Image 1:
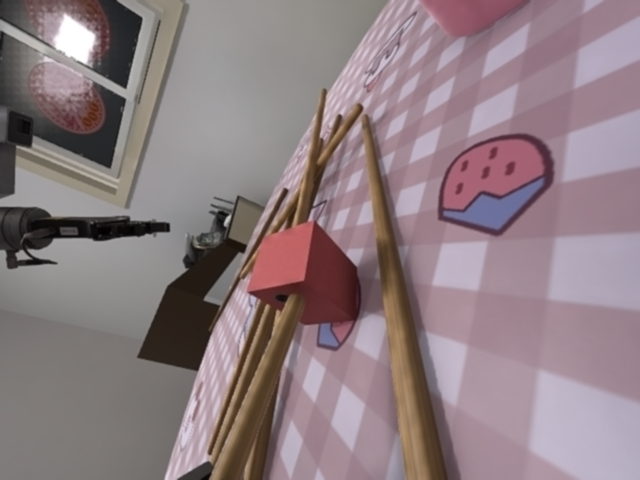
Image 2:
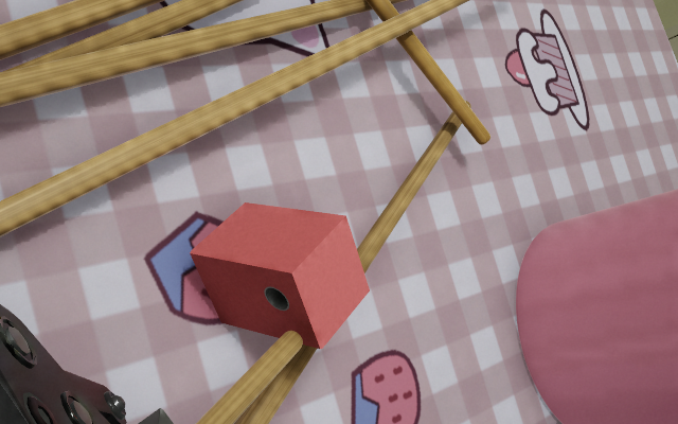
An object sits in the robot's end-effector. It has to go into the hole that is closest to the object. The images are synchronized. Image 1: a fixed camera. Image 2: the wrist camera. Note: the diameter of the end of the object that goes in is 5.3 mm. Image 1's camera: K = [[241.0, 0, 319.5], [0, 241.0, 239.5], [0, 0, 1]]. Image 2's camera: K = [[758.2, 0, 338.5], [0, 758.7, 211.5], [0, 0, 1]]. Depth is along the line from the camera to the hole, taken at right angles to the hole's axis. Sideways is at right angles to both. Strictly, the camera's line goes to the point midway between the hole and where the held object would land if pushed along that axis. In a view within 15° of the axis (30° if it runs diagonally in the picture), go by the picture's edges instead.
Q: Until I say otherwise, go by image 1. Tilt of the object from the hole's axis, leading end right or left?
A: Right

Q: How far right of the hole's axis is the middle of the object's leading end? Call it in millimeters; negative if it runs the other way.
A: 4.2

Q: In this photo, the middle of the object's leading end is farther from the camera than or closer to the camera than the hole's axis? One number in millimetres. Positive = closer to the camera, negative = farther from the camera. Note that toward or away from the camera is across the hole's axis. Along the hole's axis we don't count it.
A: 9.0

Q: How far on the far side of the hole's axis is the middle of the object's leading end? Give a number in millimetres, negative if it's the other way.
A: -9.0

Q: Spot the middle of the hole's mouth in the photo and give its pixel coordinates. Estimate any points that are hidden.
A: [284, 298]

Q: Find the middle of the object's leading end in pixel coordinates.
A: [298, 296]

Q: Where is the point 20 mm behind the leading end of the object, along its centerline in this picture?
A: [269, 369]

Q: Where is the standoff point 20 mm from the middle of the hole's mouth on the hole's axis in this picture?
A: [270, 366]

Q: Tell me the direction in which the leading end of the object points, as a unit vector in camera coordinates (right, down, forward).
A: [0.31, -0.76, 0.58]

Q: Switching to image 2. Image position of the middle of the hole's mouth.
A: [276, 298]

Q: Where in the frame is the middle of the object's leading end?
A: [295, 337]

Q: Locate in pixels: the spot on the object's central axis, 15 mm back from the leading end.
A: [259, 375]

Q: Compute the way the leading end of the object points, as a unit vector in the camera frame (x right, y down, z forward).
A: [0.48, -0.43, 0.77]

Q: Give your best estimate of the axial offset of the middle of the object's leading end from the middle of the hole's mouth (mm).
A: 2.3

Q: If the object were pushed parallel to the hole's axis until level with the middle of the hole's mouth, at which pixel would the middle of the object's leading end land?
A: [300, 331]

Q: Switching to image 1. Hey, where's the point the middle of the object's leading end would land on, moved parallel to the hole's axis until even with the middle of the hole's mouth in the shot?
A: [299, 289]
